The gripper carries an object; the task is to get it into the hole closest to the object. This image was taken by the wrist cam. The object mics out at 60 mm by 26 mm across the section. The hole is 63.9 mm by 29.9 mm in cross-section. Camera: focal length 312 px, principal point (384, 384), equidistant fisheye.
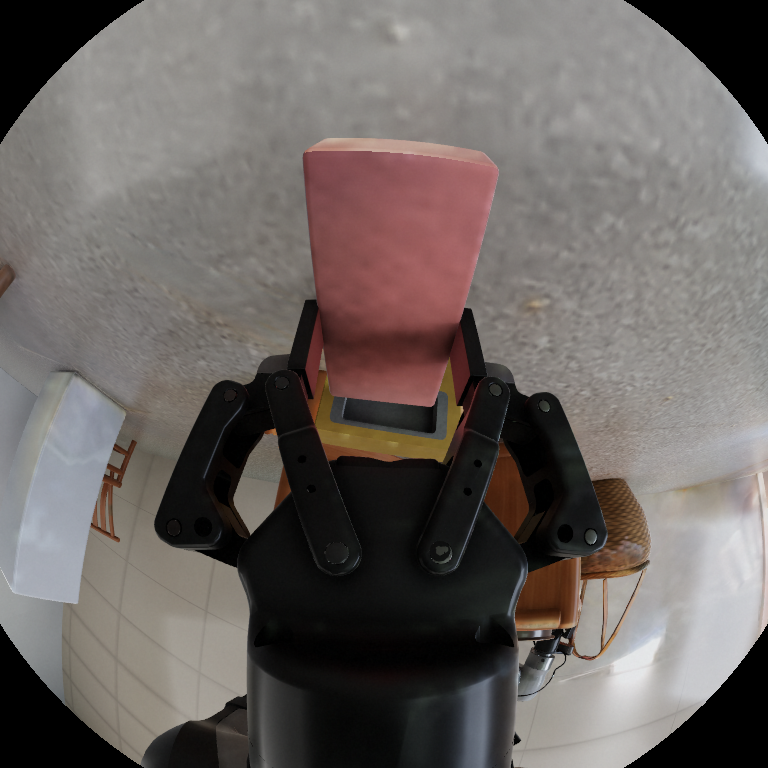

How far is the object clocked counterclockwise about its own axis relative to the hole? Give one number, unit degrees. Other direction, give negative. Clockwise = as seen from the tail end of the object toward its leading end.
1

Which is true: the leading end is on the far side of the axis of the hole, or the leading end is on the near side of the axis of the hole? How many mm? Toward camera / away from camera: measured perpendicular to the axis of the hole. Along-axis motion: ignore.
3 mm to the near side

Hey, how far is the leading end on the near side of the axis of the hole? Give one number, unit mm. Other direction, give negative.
3

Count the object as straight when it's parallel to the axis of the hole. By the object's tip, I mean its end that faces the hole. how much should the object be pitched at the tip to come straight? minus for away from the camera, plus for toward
-6°

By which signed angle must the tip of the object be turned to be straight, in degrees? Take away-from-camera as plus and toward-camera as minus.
+6°

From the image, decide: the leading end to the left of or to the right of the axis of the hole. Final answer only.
left

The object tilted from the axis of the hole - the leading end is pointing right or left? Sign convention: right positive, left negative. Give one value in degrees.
5

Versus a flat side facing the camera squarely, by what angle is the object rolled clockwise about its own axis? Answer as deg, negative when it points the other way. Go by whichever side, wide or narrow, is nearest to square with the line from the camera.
2

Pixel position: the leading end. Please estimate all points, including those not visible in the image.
(383, 385)

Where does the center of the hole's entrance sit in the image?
(391, 406)

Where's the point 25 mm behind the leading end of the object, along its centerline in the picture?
(386, 357)

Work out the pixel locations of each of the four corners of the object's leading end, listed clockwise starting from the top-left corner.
(338, 363), (433, 374), (433, 408), (330, 397)

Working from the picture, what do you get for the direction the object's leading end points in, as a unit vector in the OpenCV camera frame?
[-0.05, 0.59, 0.80]

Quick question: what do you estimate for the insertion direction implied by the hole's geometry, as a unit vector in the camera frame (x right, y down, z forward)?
[-0.10, 0.49, 0.86]

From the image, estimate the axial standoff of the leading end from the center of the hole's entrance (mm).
31

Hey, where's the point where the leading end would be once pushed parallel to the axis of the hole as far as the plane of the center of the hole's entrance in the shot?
(379, 407)
